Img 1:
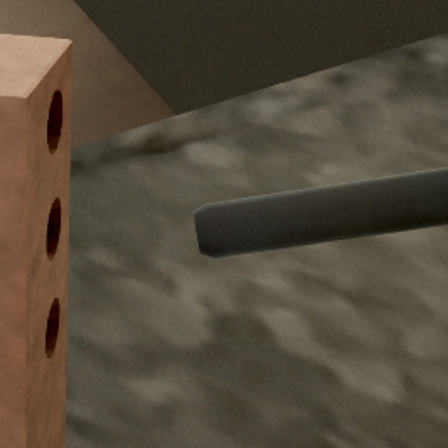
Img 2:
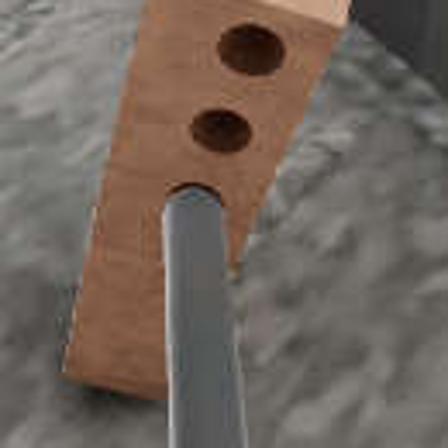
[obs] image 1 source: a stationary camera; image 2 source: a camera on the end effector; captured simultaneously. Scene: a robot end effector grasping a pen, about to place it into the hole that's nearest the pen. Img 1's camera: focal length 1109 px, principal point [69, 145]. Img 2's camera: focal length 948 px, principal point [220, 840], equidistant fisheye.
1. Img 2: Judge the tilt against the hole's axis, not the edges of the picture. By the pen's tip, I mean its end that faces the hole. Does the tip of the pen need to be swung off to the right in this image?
Yes.
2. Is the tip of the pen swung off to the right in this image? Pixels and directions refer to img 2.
No.
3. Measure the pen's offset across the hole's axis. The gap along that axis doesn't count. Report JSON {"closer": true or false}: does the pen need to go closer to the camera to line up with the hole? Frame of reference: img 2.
{"closer": false}
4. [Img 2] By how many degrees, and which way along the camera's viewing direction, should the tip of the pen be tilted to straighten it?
12° toward the camera
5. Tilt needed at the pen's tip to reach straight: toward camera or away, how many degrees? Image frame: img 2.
Toward, 12°
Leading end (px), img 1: [196, 233]
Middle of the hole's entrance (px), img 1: [53, 229]
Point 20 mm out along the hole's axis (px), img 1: [196, 245]
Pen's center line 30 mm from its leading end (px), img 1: [423, 199]
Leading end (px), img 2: [193, 205]
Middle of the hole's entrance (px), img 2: [221, 131]
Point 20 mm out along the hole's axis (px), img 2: [195, 218]
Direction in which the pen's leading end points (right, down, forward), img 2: [-0.05, -0.95, 0.31]
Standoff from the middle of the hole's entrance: 20 mm
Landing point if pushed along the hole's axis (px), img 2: [219, 119]
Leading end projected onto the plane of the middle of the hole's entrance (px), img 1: [52, 216]
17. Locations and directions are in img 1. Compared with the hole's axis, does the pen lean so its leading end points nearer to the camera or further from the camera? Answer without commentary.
Nearer
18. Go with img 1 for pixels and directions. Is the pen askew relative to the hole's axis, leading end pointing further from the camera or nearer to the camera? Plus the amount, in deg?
Nearer, 4 deg
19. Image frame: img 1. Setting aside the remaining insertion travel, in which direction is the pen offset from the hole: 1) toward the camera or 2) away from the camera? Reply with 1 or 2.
1
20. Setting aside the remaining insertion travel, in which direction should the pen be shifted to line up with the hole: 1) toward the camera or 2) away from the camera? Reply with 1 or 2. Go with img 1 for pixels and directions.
2
